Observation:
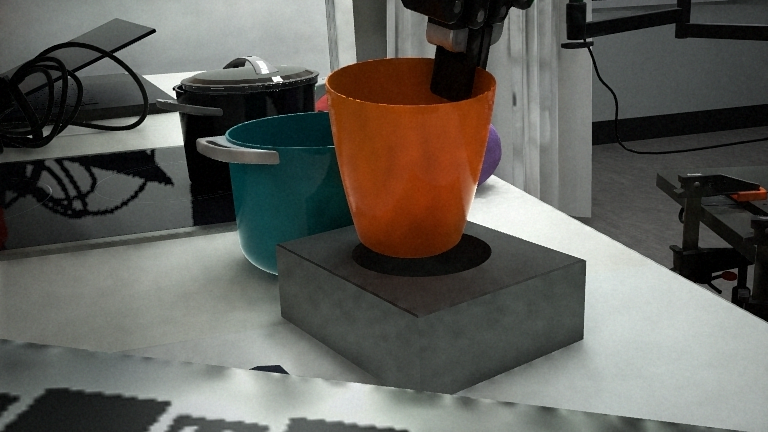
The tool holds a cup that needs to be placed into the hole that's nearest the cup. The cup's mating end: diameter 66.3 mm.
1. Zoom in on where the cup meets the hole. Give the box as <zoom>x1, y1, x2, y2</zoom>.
<zoom>240, 0, 580, 340</zoom>
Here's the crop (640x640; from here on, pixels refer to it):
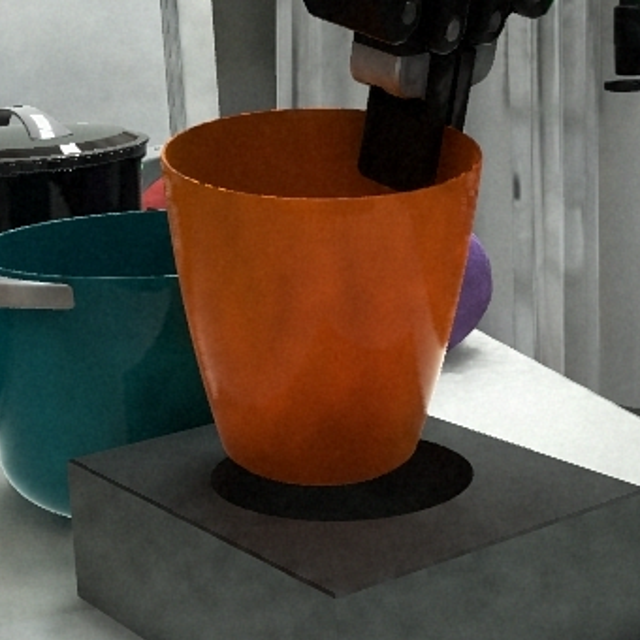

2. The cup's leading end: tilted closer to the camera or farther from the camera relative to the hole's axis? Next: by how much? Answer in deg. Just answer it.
9° farther

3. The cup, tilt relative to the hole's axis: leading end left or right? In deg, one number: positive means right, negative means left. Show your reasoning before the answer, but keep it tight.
Leading end at [319, 440]
50 mm back along its center line: [319, 262]
If it were straight, that would be at [313, 253]
The difference has a component of 6.1 px right
At about 3.99 px/mm, that's 6.1 / 3.99 = 1.5 mm
Its top leans asin(1.5 / 50) = 2° that way, so its leading end points left
Final answer: -2

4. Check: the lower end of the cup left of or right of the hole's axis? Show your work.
Leading end at [319, 440], hole at [341, 472]
Gap along the axis ≈ 4.5 mm
Pushed straight in, it lands at [319, 456]
Its miss has a component of 20.9 px left
Scale that way ≈ 3.85 px/mm
Offset = 20.9 / 3.85 = 5.4 mm
Final answer: Left

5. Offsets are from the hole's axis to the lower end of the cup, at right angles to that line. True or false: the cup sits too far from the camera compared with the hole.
True
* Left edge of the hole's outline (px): [210, 476]
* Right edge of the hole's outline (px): [473, 469]
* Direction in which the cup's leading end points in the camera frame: [0.01, 0.90, 0.44]
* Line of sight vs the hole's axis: 70°
